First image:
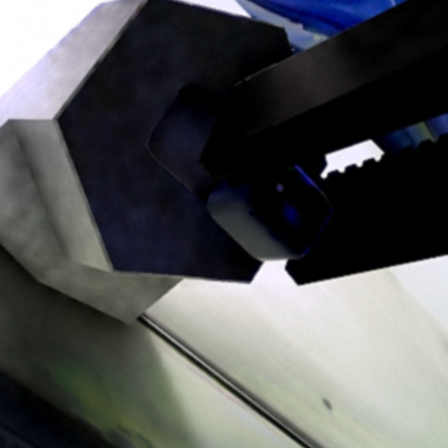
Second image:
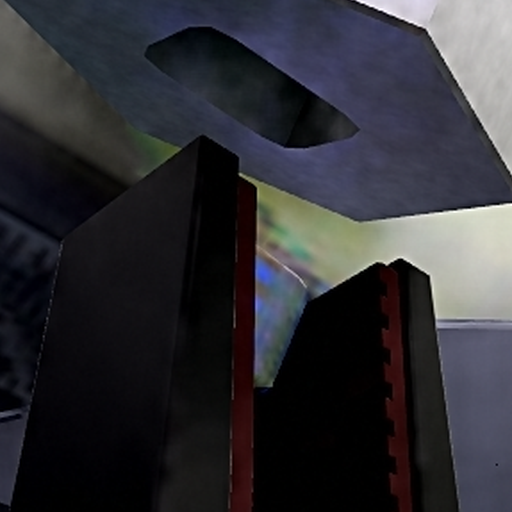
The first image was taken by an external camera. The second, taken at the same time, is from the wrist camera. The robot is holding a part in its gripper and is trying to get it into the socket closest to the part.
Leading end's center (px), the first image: [248, 210]
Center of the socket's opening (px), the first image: [203, 143]
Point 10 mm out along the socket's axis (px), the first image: [228, 145]
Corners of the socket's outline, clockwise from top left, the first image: [190, 74], [263, 141], [215, 211], [138, 145]
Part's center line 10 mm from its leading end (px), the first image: [279, 205]
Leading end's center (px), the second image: [230, 254]
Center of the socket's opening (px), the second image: [249, 92]
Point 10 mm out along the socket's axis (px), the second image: [211, 175]
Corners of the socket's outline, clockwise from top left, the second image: [132, 52], [206, 19], [372, 133], [286, 152]
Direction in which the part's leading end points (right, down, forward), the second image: [0.36, -0.86, 0.37]
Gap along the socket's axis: 13.8 mm
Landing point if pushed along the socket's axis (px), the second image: [279, 145]
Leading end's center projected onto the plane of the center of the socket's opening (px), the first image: [212, 204]
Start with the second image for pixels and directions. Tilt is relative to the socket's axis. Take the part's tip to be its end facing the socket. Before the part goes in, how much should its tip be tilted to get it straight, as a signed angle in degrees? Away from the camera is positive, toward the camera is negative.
-9°
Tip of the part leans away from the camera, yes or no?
Yes
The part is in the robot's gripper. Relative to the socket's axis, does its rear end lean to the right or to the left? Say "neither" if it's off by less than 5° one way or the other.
neither
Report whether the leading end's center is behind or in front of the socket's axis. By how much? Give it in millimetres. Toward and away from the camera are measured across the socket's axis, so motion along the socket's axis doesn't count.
Behind, 11.0 mm
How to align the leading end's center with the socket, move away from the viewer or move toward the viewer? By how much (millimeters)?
Toward, 11.0 mm
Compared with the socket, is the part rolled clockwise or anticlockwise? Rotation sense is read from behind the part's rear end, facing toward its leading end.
Clockwise
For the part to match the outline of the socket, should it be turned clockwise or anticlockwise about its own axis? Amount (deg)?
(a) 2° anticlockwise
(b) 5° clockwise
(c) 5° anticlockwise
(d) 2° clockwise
c
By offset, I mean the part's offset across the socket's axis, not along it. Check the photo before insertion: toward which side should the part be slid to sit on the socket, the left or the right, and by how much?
The left, 5.3 mm
